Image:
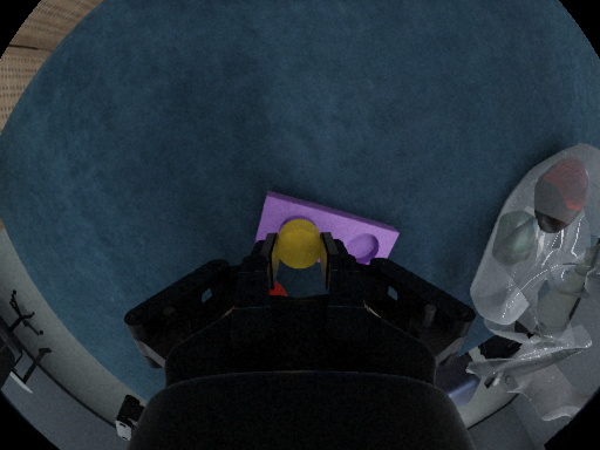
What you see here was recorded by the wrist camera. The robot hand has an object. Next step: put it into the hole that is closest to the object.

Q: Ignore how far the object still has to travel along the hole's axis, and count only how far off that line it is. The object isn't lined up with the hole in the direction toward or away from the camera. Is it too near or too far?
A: Too near
